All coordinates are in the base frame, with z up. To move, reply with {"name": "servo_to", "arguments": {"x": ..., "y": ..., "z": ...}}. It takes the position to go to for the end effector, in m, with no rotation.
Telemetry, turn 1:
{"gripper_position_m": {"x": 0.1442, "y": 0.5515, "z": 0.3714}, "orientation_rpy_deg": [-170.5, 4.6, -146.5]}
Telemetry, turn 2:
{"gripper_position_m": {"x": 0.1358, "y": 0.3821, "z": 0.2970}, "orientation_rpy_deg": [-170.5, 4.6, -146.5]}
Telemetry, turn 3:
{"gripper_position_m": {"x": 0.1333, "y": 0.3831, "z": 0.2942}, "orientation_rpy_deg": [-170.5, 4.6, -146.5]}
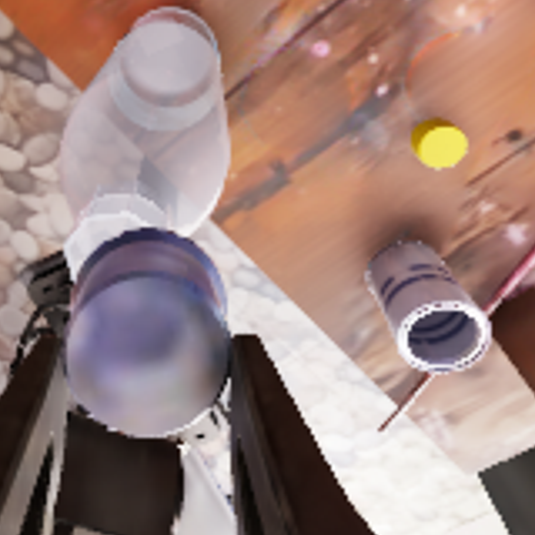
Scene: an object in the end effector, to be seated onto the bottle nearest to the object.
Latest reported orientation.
[-170.5, 4.6, -146.5]
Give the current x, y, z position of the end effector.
{"x": 0.1333, "y": 0.3831, "z": 0.2942}
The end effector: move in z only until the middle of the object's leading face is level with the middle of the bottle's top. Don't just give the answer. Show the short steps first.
Now at {"x": 0.1333, "y": 0.3831, "z": 0.2942}
Move by {"x": 0.0000, "y": 0.0000, "z": -0.0163}
x: 0.1333 + 0.0000 = 0.1333
y: 0.3831 + 0.0000 = 0.3831
z: 0.2942 - 0.0163 = 0.2779
Answer: {"name": "servo_to", "arguments": {"x": 0.1333, "y": 0.3831, "z": 0.2779}}
